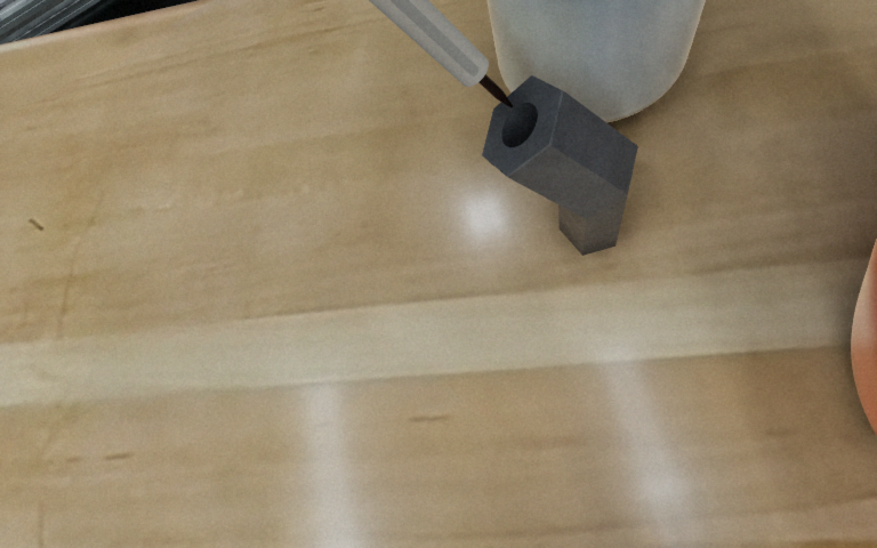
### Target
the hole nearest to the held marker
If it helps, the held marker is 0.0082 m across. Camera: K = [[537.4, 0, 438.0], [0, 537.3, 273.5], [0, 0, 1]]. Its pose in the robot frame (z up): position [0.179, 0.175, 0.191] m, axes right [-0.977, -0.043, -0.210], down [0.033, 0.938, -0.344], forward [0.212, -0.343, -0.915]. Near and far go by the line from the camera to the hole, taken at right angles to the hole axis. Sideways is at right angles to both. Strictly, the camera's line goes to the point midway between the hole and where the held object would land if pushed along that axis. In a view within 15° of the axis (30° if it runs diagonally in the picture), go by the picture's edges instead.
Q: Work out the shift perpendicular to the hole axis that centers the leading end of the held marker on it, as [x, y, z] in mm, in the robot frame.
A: [0.4, 3.8, -0.3]
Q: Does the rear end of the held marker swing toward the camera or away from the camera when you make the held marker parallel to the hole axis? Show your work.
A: If it were straight, the held marker would be seen about 54° from end-on
It's seen about 50° from end-on
Its rear end leans 54 - 50 = 4° toward the camera, so its leading end points away from the camera
Answer: Away
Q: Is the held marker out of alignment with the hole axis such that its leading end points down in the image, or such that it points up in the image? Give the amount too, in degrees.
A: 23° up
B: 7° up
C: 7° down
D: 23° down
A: C
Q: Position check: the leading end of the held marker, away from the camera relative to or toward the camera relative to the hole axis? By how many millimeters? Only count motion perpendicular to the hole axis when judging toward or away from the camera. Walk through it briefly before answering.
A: Leading end at (511, 106), hole at (519, 125)
Gap along the axis ≈ 3.4 mm
Pushed straight in, it lands at (520, 112)
Its miss has a component of 5.8 px away from the camera
Scale that way ≈ 2.29 px/mm
Offset = 5.8 / 2.29 = 2.5 mm
Answer: 2.5 mm away
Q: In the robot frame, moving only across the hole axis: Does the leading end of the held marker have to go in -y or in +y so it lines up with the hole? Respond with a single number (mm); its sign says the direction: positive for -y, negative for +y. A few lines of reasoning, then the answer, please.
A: Move down in the image ≈ 2.9 mm, along [0.59, 0.67, -0.45]
Move away from the camera ≈ -2.6 mm, along [0.53, -0.75, -0.41]
y: 2.9 × 0.67 + -2.6 × -0.75 = 3.9 mm
Answer: -3.9
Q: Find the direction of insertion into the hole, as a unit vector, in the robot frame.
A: [-0.61, 0.01, -0.79]
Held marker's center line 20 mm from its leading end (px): (464, 62)
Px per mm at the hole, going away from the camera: 2.3
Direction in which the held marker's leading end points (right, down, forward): [0.65, 0.31, 0.69]
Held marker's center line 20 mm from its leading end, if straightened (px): (455, 69)
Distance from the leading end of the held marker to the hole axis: 3.9 mm
